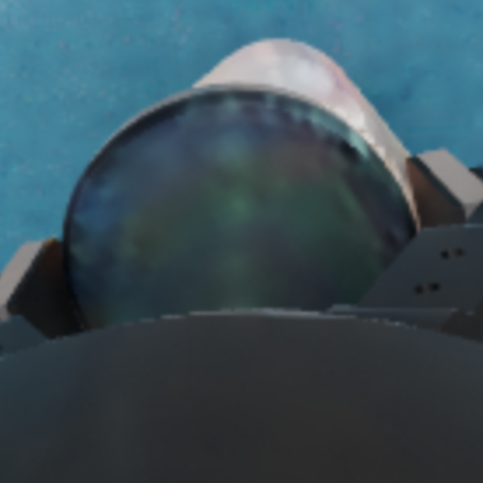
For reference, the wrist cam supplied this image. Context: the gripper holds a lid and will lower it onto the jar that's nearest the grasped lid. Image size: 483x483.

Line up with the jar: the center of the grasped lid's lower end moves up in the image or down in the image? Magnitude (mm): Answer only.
0.7 mm up
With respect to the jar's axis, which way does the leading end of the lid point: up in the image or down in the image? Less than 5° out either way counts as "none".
Up
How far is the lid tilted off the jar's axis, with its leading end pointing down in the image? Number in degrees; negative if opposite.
-8
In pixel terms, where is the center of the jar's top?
(268, 228)
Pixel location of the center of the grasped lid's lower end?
(238, 249)
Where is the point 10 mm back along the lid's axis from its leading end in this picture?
(239, 267)
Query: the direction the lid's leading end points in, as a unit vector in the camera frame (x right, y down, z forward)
[0.12, -0.19, 0.97]
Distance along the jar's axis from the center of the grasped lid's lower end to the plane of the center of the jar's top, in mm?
Can't tell exactly from nearly end-on: about 17 to 38 mm. A side view would settle it.
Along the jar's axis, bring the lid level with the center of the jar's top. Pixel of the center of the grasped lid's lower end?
(238, 231)
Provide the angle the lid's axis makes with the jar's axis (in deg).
8
